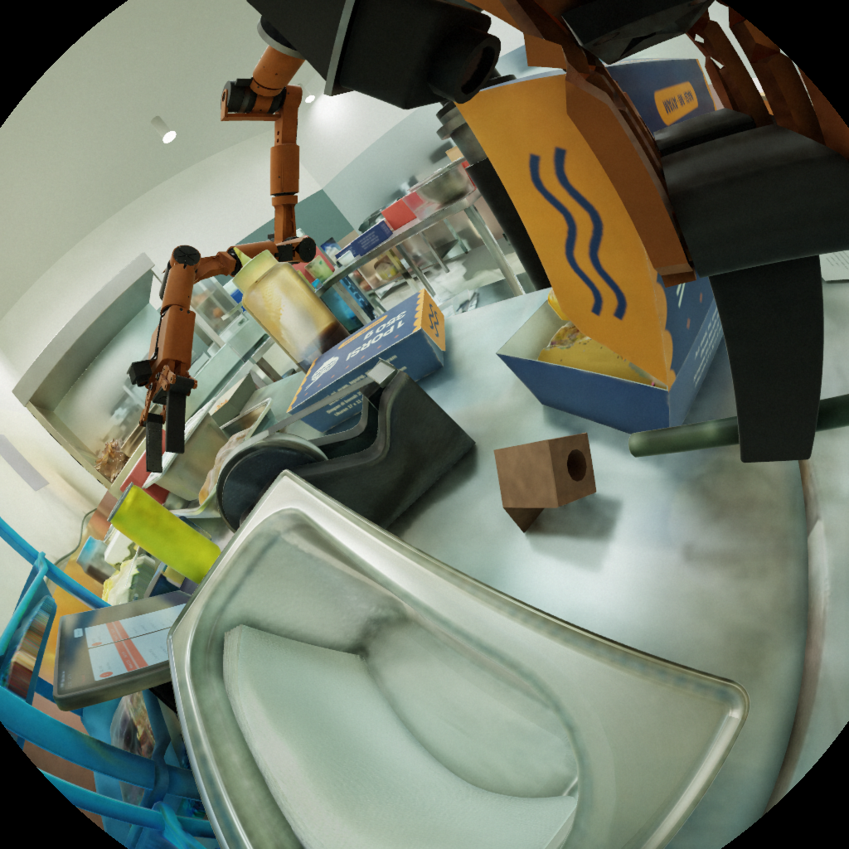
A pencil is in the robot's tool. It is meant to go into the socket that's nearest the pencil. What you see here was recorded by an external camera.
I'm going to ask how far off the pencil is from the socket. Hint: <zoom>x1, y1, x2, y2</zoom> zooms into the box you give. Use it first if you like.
<zoom>500, 340, 730, 570</zoom>
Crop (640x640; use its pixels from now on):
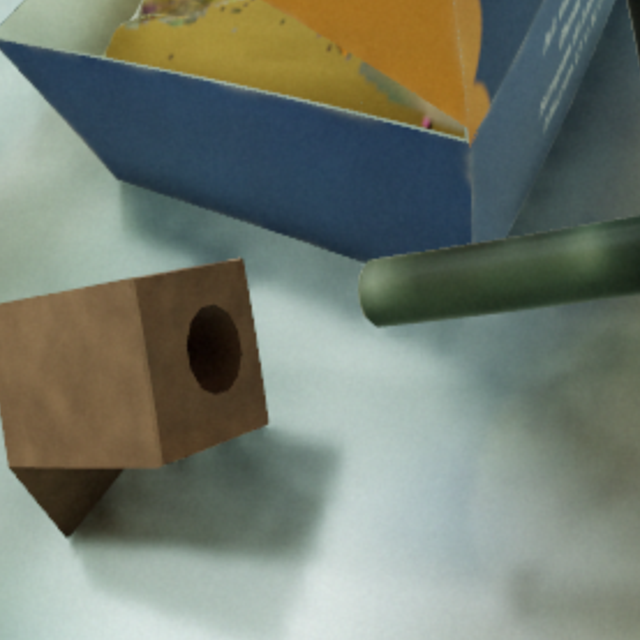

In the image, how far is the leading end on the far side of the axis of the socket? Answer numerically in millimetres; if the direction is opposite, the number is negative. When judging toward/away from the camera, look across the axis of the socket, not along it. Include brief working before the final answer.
Leading end at (369, 294), socket at (215, 349)
Gap along the axis ≈ 29.6 mm
Pushed straight in, it lands at (187, 323)
Its miss has a component of 24.3 px closer to the camera
Scale that way ≈ 4.27 px/mm
Offset = 24.3 / 4.27 = 5.7 mm
Final answer: -5.7

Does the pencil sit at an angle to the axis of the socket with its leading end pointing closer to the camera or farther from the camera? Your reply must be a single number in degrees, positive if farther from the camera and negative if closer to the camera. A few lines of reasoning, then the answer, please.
Leading end at (369, 294)
20 mm back along its center line: (520, 273)
If it were straight, that would be at (516, 267)
The difference has a component of 4.1 px farther from the camera
At about 2.83 px/mm, that's 4.1 / 2.83 = 1.4 mm
Its tail end leans asin(1.4 / 20) = 4° that way, so its leading end points closer to the camera
Final answer: -4

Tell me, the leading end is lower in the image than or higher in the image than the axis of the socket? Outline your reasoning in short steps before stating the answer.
Leading end at (369, 294), socket at (215, 349)
Gap along the axis ≈ 29.6 mm
Pushed straight in, it lands at (187, 323)
Its miss has a component of 30.0 px up in the image
Scale that way ≈ 7.06 px/mm
Offset = 30.0 / 7.06 = 4.2 mm
Final answer: Higher

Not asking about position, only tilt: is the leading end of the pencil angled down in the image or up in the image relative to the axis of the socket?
Up

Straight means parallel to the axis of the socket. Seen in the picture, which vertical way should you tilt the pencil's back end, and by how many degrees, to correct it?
Up, 2°

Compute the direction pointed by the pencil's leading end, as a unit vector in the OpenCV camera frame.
[-0.53, 0.15, 0.83]

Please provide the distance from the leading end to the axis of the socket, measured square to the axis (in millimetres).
7.1
